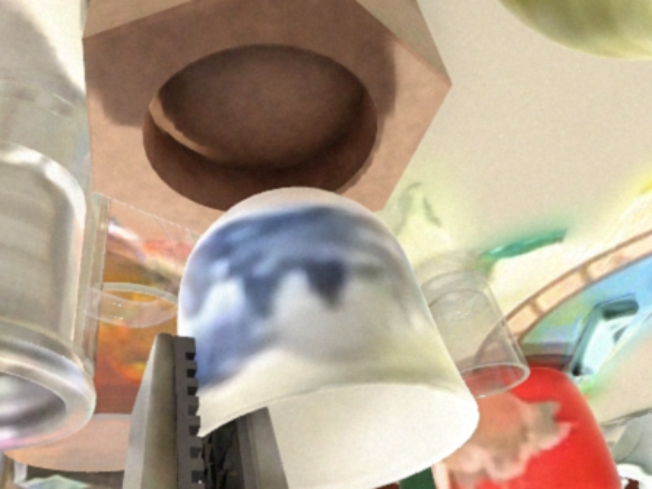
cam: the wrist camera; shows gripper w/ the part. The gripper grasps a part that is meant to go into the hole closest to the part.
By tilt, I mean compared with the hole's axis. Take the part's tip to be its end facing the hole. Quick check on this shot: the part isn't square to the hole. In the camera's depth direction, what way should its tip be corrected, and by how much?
Toward the camera, 5°

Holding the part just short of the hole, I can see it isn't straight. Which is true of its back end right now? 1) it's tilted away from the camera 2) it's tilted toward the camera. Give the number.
2

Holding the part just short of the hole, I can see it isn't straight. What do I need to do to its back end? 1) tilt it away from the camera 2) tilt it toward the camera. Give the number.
1

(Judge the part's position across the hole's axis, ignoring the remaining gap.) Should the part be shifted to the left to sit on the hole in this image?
Yes

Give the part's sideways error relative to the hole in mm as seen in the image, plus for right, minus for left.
+3.5 mm

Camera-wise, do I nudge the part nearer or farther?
nearer

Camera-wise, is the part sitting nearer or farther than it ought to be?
farther

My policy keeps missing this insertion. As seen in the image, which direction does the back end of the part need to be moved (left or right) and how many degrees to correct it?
Left, 3 degrees

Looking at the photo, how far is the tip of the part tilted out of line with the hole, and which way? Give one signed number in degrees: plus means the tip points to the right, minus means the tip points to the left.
-3°
